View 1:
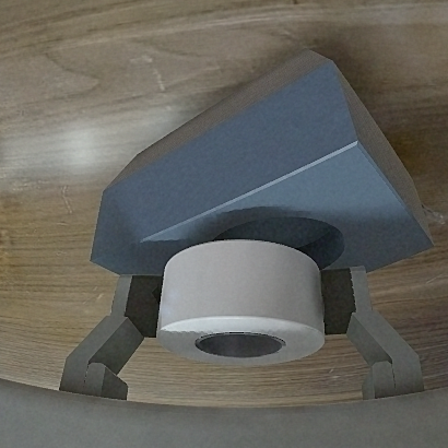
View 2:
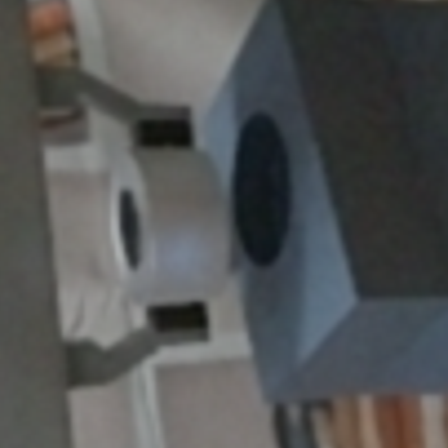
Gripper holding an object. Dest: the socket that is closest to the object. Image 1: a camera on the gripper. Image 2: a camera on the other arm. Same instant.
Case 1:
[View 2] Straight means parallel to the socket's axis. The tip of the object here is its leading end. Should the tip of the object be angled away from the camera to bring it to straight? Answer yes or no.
yes
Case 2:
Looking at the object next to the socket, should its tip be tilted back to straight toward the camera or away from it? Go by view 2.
Its tip should be tilted back away from the camera.
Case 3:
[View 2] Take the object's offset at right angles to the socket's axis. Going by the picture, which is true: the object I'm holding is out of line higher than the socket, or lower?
lower
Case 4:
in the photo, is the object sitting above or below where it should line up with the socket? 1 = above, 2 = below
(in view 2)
2
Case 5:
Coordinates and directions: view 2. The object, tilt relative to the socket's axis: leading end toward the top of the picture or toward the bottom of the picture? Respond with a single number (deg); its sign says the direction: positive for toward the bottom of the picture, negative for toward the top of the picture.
-3
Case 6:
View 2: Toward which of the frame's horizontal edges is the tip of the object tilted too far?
Toward the top edge
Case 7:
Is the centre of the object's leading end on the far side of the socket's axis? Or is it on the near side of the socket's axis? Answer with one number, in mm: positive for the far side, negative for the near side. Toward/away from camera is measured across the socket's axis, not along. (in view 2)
12.6
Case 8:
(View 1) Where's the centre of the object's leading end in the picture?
(242, 278)
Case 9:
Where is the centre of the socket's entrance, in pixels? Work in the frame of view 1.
(276, 254)
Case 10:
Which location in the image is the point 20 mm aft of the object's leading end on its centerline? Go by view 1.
(240, 332)
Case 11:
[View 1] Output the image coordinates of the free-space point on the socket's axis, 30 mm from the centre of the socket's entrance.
(282, 327)
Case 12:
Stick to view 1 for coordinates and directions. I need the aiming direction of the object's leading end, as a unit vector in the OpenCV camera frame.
[0.03, -0.70, 0.71]
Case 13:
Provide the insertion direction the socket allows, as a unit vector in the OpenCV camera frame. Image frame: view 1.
[-0.02, -0.72, 0.69]
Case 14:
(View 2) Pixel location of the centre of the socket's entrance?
(259, 190)
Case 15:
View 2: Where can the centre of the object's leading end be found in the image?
(205, 225)
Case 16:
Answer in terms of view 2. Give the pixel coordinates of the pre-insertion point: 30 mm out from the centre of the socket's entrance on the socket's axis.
(170, 187)
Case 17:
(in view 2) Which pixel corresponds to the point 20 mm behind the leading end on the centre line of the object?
(144, 227)
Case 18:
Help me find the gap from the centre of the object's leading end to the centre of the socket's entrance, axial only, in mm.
14.7 mm
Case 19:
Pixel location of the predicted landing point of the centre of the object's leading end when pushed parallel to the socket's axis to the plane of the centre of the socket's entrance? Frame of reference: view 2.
(247, 225)
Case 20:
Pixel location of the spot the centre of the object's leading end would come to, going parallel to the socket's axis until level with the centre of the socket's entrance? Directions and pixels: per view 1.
(240, 241)
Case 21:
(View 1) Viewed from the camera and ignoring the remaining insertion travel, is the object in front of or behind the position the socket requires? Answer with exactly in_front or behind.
in_front
